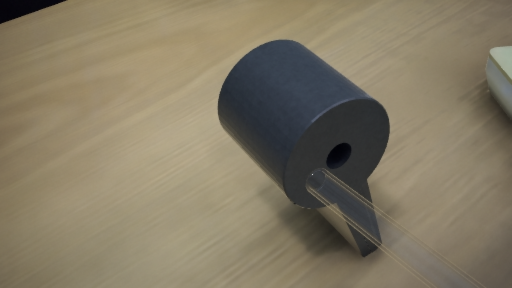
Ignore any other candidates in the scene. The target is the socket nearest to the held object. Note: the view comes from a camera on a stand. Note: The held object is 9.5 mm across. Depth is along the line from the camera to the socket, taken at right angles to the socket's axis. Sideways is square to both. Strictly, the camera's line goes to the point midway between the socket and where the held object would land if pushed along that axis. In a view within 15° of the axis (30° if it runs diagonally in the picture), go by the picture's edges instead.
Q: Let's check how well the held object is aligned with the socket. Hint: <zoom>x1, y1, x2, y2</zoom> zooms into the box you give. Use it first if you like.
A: <zoom>230, 100, 400, 270</zoom>
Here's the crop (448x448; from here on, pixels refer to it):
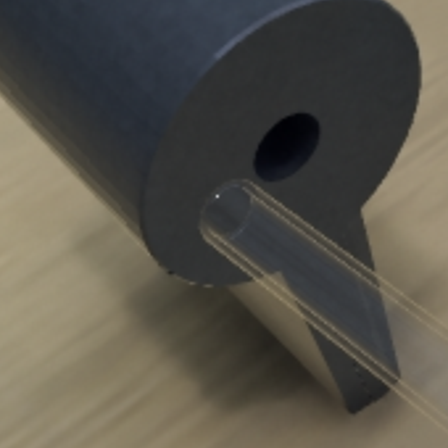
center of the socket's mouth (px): [287, 147]
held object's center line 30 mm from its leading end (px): [383, 329]
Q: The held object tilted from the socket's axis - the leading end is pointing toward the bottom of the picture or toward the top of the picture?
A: down
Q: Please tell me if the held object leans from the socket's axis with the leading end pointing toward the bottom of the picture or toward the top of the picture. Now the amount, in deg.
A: down, 5°
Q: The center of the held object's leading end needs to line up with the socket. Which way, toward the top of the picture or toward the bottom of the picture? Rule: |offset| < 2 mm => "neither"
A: up
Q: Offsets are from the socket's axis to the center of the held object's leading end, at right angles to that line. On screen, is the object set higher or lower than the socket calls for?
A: lower
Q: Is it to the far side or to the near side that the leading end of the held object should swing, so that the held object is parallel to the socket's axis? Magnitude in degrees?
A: near side, 3°
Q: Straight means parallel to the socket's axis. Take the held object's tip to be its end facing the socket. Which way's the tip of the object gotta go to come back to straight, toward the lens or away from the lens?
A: Toward
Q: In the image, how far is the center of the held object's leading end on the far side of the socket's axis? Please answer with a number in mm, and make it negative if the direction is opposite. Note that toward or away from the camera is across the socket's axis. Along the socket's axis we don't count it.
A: -3
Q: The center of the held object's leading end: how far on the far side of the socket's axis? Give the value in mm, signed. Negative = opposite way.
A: -3
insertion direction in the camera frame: [-0.52, -0.53, 0.68]
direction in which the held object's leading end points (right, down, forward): [-0.55, -0.43, 0.72]
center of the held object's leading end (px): [227, 210]
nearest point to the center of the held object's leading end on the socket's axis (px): [298, 157]
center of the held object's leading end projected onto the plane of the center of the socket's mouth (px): [216, 200]
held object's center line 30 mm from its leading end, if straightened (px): [373, 352]
